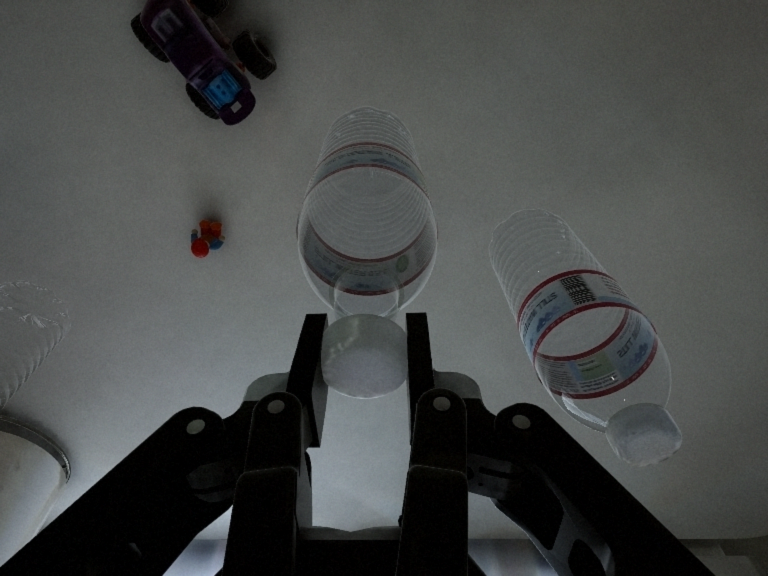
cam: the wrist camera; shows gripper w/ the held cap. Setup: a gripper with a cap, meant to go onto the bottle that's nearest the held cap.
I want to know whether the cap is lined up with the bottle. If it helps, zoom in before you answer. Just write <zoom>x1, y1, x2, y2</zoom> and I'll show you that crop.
<zoom>300, 260, 460, 420</zoom>
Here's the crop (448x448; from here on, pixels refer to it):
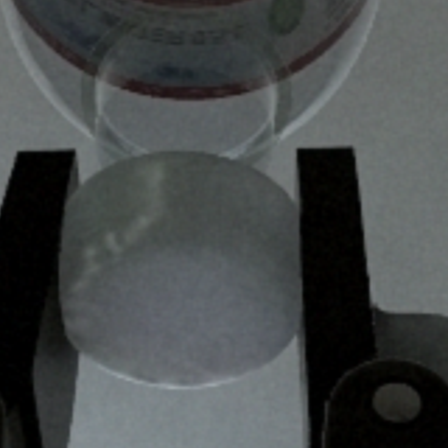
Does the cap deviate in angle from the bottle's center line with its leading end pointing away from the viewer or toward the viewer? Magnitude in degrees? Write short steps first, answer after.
If it were straight, the cap would be seen about 39° from end-on
It's seen about 47° from end-on
Its tail end leans 47 - 39 = 8° away from the viewer, so its leading end points toward the viewer
Answer: 8° toward
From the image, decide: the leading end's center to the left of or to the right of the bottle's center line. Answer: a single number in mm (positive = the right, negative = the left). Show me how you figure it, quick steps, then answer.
Leading end at [182, 238], bottle at [184, 143]
Gap along the axis ≈ 15.4 mm
Pushed straight on, it lands at [185, 160]
Its miss has a component of 1.7 px to the right
Scale that way ≈ 8.02 px/mm
Offset = 1.7 / 8.02 = 0.2 mm
Answer: 0.2
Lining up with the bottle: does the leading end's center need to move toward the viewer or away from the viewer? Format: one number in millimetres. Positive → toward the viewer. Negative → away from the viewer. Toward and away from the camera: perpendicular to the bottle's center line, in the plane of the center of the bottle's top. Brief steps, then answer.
Leading end at [182, 238], bottle at [184, 143]
Gap along the axis ≈ 15.4 mm
Pushed straight on, it lands at [185, 160]
Its miss has a component of 16.9 px away from the viewer
Scale that way ≈ 6.55 px/mm
Offset = 16.9 / 6.55 = 2.6 mm
Answer: 2.6
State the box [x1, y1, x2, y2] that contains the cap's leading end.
[58, 147, 304, 318]
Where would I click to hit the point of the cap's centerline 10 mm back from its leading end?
[179, 304]
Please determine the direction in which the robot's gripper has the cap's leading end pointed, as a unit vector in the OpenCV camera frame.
[0.00, -0.64, 0.77]
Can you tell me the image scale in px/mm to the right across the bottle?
8.1
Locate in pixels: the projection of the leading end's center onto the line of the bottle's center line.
[181, 220]
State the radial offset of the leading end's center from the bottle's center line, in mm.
2.6
